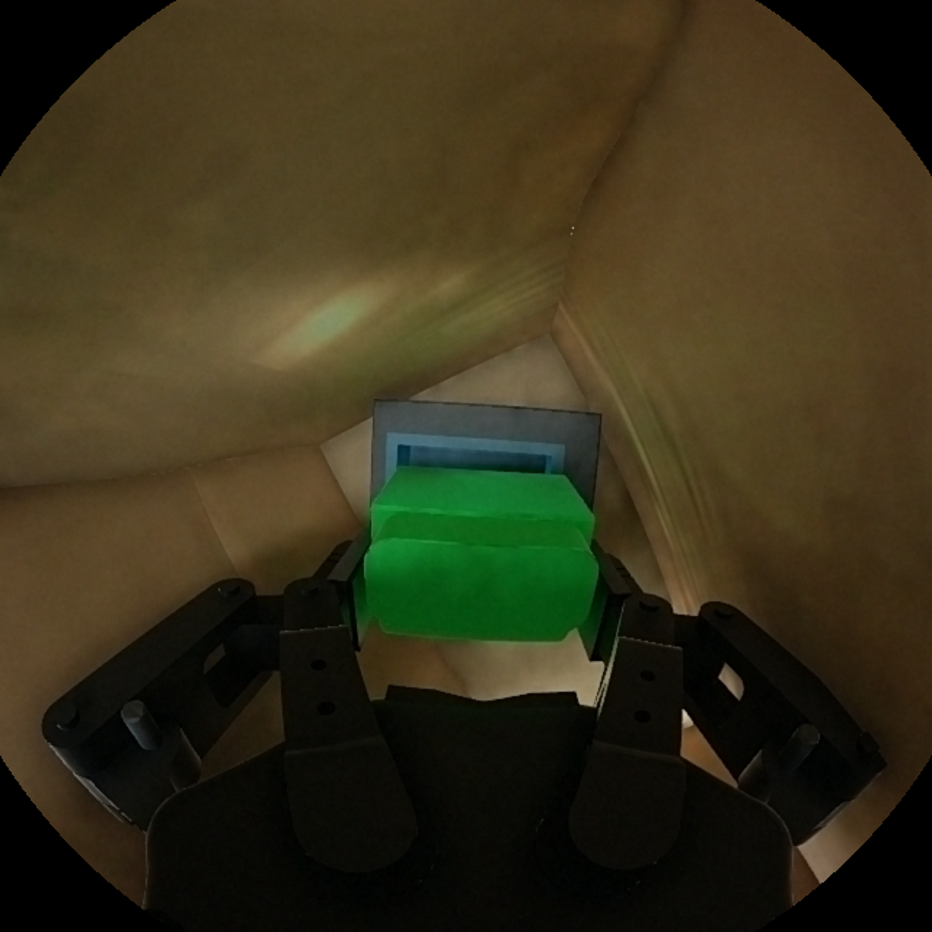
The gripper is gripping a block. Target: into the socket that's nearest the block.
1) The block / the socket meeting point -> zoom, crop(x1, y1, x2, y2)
crop(290, 330, 600, 640)
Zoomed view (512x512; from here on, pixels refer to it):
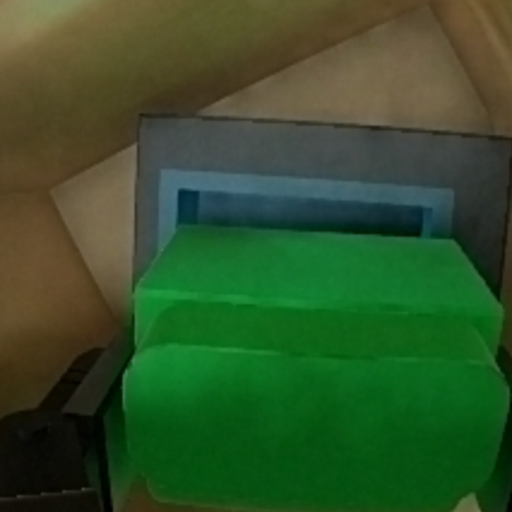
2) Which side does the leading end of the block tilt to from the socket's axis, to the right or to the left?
left
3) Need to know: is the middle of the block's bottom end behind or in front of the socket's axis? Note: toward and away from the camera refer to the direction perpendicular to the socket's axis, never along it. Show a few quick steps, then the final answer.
Leading end at (310, 352), socket at (295, 318)
Gap along the axis ≈ 9.0 mm
Pushed straight in, it lands at (313, 340)
Its miss has a component of 15.6 px away from the viewer
Scale that way ≈ 3.9 px/mm
Offset = 15.6 / 3.9 = 4.0 mm
So: behind
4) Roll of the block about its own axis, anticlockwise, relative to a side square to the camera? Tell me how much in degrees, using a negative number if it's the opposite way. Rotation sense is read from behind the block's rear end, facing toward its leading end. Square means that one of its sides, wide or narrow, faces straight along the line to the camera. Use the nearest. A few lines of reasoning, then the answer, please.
Across its leading end, its midline runs from (180, 343) to (438, 357)
Square to the camera, that would run from (181, 350) to (439, 350)
So it's rolled about 3° clockwise
So: -3
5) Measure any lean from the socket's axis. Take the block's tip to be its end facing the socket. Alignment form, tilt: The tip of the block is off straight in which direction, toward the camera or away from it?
The tip is off straight by 8° toward the camera.
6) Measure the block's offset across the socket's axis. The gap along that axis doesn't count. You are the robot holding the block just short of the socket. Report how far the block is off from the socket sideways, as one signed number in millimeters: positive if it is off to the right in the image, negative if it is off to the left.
+5.7 mm
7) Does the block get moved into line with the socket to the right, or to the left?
left
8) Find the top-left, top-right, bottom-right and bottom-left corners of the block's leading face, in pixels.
(179, 223), (455, 239), (420, 456), (183, 443)
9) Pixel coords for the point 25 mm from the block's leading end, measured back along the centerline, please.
(309, 411)
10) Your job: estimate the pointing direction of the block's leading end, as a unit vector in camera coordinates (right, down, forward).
[0.03, -0.28, 0.96]
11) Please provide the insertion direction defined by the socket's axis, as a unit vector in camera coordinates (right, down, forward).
[0.11, -0.12, 0.99]
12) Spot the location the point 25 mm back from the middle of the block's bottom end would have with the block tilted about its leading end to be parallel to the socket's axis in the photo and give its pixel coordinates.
(299, 393)
